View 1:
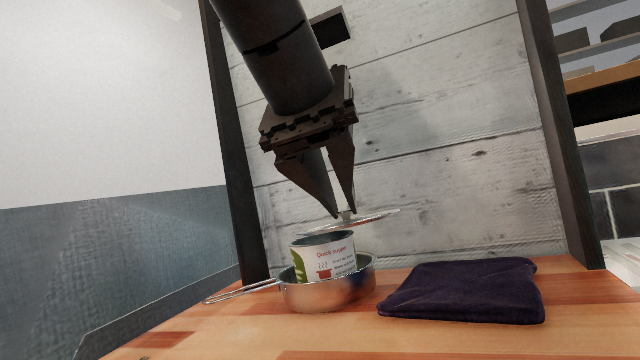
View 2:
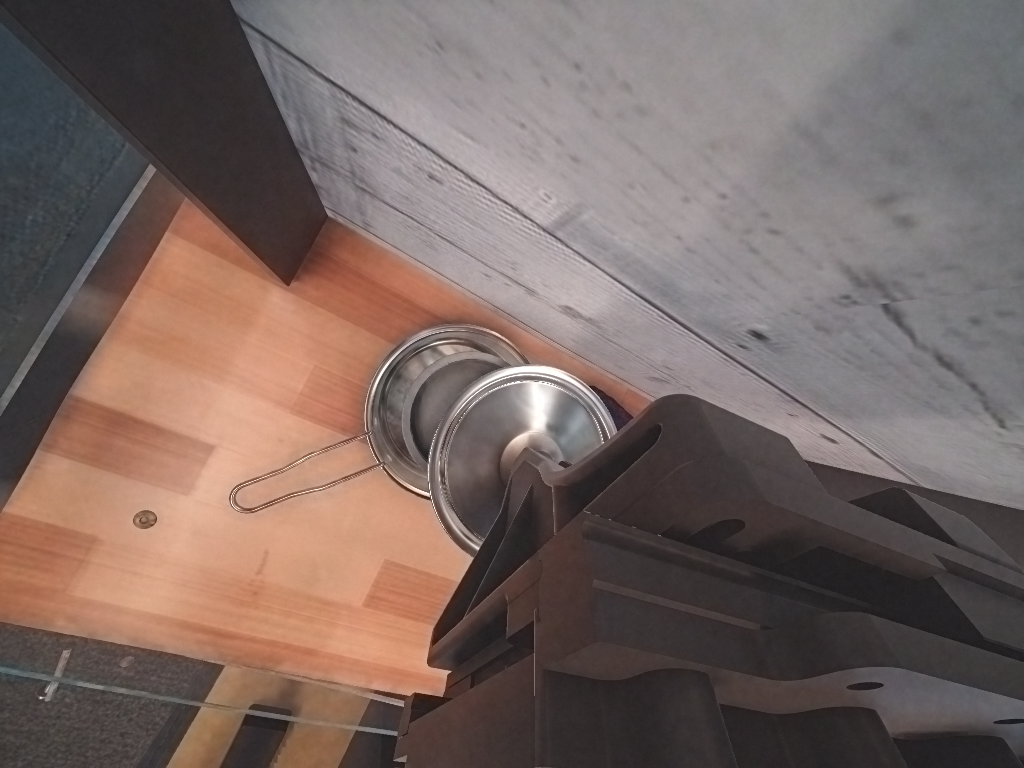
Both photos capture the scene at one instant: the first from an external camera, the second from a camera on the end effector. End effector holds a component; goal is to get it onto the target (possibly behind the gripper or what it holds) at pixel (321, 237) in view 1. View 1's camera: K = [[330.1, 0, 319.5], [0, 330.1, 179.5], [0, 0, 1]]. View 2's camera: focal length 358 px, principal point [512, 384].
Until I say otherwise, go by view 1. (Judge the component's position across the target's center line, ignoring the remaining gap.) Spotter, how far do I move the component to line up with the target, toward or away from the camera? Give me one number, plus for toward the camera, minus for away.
-18.5 mm
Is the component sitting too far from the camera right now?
No
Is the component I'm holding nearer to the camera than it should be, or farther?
It's nearer than it should be.
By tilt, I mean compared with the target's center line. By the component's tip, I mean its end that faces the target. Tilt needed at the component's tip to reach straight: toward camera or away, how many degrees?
Away, 5°
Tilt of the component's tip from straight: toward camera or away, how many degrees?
Toward, 5°
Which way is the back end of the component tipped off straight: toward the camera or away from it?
The back end is tipped away from the camera.
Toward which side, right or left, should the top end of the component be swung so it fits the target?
right
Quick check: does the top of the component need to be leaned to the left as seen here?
No.
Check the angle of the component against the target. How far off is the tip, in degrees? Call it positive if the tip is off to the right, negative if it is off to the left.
+3°
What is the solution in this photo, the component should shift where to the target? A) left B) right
A
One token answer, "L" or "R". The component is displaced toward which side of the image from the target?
R
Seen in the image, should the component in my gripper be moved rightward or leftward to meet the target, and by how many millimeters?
Leftward, 26.4 mm
